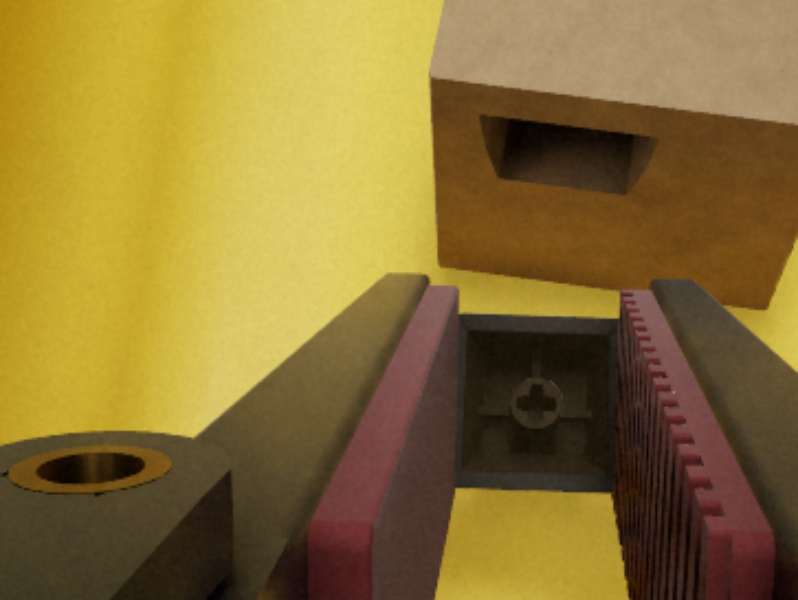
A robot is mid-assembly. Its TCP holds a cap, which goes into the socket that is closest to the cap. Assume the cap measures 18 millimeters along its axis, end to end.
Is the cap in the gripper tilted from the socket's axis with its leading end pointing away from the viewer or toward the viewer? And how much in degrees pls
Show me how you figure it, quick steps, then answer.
If it were straight, the cap would be seen about 61° from end-on
It's seen about 73° from end-on
Its back end leans 73 - 61 = 12° away from the viewer, so its leading end points toward the viewer
=> 12° toward
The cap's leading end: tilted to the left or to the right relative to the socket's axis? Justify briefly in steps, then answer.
Leading end at [537, 326]
10 mm back along its center line: [535, 419]
If it were straight, that would be at [524, 412]
The difference has a component of 11.3 px to the right
At about 9.73 px/mm, that's 11.3 / 9.73 = 1.2 mm
Its back end leans asin(1.2 / 10) = 7° that way, so its leading end points to the left
=> left
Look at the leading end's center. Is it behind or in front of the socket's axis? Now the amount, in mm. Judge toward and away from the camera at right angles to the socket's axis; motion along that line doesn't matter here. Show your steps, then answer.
Leading end at [537, 326], socket at [565, 157]
Gap along the axis ≈ 21.9 mm
Pushed straight in, it lands at [563, 158]
Its miss has a component of 0.9 px away from the viewer
Scale that way ≈ 5.36 px/mm
Offset = 0.9 / 5.36 = 0.2 mm
=> 0.2 mm behind
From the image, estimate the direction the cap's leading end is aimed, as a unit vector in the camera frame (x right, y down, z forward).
[0.03, -0.97, 0.24]
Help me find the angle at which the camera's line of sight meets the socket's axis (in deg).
54
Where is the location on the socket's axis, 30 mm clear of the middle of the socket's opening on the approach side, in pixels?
[529, 394]
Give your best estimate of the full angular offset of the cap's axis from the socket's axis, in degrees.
13
